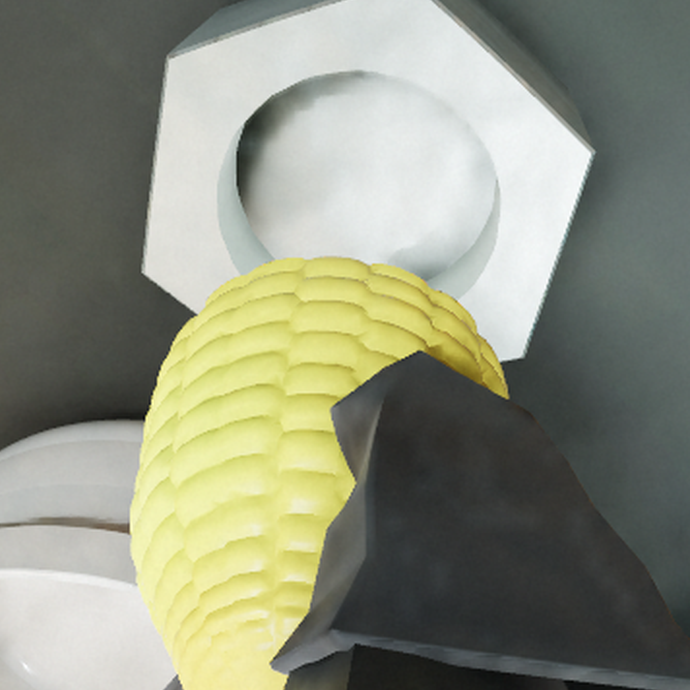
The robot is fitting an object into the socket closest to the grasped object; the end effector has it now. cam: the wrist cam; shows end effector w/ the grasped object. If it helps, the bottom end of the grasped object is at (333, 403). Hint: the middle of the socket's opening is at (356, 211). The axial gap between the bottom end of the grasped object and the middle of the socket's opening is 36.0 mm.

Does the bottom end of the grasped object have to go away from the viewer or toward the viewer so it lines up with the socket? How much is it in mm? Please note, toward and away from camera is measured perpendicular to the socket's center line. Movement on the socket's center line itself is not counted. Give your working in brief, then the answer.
Leading end at (333, 403), socket at (356, 211)
Gap along the axis ≈ 36.0 mm
Pushed straight in, it lands at (360, 259)
Its miss has a component of 46.0 px away from the viewer
Scale that way ≈ 6.71 px/mm
Offset = 46.0 / 6.71 = 6.9 mm
Final answer: 6.9 mm toward

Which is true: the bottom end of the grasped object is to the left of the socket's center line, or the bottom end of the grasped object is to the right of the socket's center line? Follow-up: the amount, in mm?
1.9 mm right

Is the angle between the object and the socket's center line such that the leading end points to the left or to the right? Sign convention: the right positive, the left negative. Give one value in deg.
-1

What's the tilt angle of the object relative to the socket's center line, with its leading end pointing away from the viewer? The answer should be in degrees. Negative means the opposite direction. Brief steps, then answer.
If it were straight, the object would be seen about 34° from end-on
It's seen about 39° from end-on
Its back end leans 39 - 34 = 5° away from the viewer, so its leading end points toward the viewer
Final answer: -5
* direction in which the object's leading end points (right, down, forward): [0.10, -0.71, 0.70]
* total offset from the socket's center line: 7.1 mm
